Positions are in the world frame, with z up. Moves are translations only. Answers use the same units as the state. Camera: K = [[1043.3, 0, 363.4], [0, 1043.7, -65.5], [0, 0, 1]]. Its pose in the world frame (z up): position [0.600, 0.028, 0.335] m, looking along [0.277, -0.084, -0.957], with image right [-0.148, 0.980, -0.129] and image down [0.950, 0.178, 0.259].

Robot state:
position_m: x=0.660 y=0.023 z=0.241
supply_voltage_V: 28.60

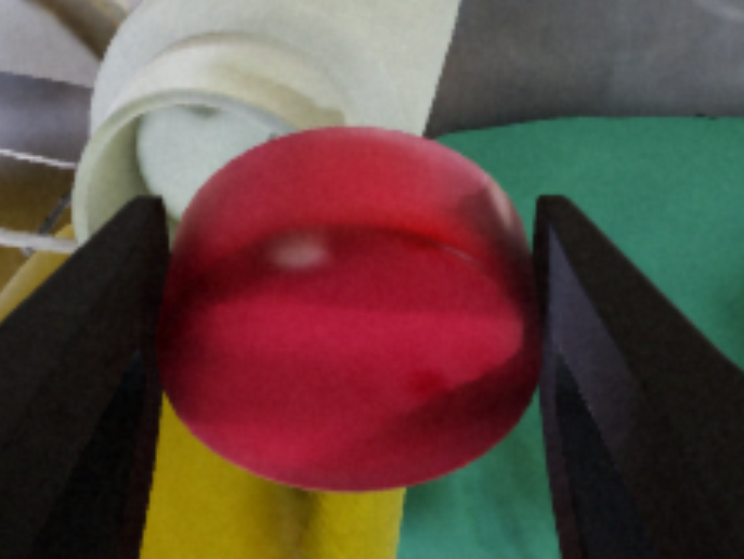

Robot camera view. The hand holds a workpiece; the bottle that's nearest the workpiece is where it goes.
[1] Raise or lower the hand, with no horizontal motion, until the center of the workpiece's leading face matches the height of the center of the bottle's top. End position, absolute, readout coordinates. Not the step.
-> x=0.660 y=0.023 z=0.234
